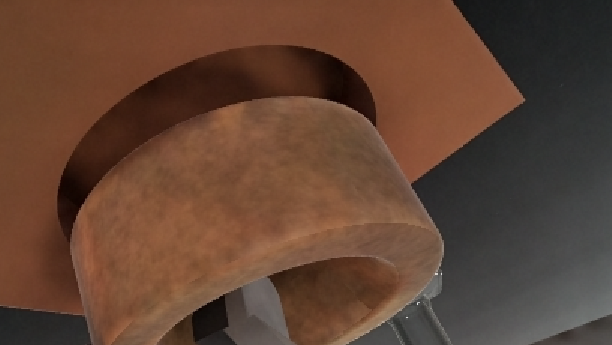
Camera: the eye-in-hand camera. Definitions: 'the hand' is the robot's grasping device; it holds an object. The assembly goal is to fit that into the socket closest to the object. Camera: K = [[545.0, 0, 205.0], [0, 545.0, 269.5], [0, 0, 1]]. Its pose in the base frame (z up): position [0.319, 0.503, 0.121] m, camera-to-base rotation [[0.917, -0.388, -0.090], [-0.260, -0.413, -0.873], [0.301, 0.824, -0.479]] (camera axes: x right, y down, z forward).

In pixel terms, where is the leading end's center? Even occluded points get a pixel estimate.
(229, 216)
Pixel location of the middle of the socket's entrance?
(223, 188)
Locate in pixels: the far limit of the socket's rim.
(252, 258)
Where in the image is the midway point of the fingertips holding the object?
(170, 311)
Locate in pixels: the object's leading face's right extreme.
(379, 154)
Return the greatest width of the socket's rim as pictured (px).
338 px
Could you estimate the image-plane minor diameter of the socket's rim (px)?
205 px
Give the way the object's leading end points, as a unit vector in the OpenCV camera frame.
[-0.30, -0.84, 0.45]
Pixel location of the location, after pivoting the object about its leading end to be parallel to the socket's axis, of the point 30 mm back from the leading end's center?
(273, 323)
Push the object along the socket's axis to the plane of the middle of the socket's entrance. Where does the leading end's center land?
(222, 199)
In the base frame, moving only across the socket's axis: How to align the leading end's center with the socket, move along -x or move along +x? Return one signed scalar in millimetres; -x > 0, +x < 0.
-1.3
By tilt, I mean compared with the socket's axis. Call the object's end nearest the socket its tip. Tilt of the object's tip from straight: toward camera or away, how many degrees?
Toward, 2°
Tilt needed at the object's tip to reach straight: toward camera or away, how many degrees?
Away, 2°
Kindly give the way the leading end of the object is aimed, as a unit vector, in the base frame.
[0.01, 0.03, -1.00]
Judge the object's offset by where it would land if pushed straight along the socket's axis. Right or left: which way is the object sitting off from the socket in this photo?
left
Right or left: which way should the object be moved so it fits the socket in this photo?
right
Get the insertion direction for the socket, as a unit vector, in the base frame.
[0.00, 0.00, -1.00]
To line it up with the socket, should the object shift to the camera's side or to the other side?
the camera's side
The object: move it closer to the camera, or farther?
Closer
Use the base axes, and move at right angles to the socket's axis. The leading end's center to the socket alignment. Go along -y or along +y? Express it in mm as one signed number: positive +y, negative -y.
4.3
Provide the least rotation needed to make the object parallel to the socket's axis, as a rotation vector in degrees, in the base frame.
[-2, 0, 0]
